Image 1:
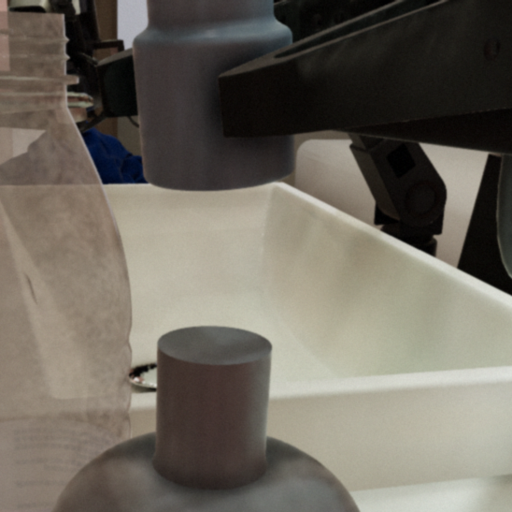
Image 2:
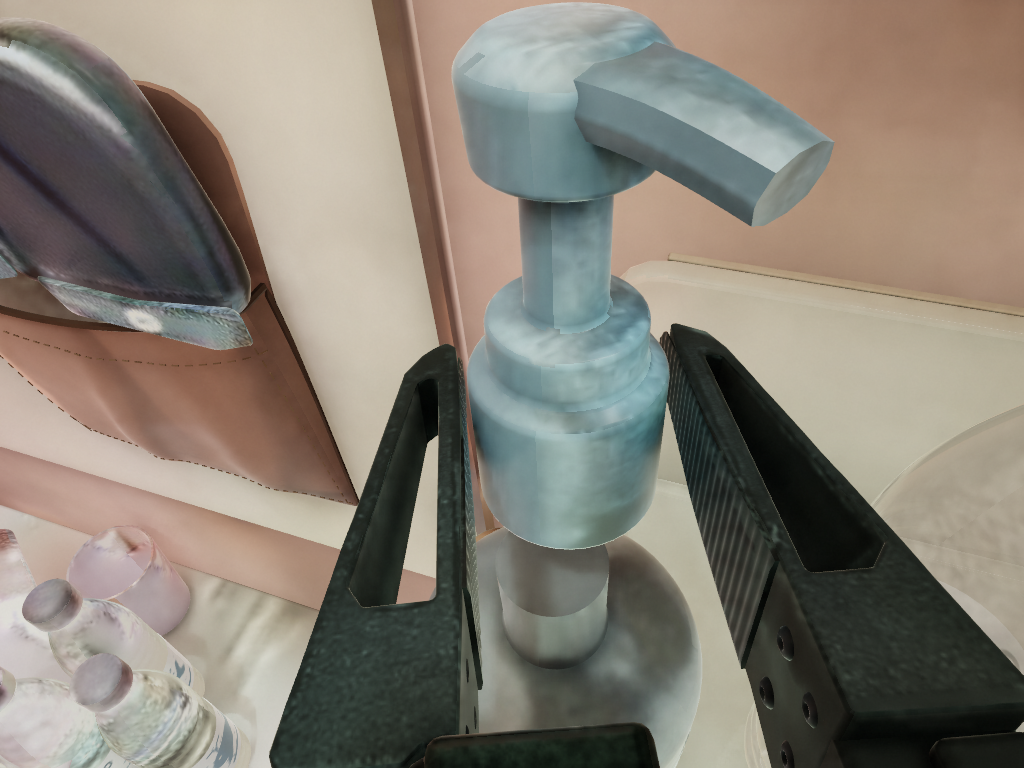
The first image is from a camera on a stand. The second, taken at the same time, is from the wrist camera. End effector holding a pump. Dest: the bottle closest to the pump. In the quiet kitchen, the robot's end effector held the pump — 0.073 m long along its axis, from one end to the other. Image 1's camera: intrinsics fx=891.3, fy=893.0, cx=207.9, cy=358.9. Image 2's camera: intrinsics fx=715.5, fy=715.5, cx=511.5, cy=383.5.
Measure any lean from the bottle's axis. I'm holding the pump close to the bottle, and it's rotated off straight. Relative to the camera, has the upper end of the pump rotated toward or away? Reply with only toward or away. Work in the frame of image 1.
toward
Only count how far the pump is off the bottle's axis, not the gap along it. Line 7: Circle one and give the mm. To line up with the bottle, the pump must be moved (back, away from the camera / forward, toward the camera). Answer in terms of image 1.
Forward, toward the camera, 4 mm
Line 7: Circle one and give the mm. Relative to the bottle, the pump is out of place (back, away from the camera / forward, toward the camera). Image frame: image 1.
Back, away from the camera, 4 mm
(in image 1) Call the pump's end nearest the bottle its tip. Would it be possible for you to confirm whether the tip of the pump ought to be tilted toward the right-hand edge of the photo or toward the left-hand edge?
It ought to be tilted toward the left-hand edge.
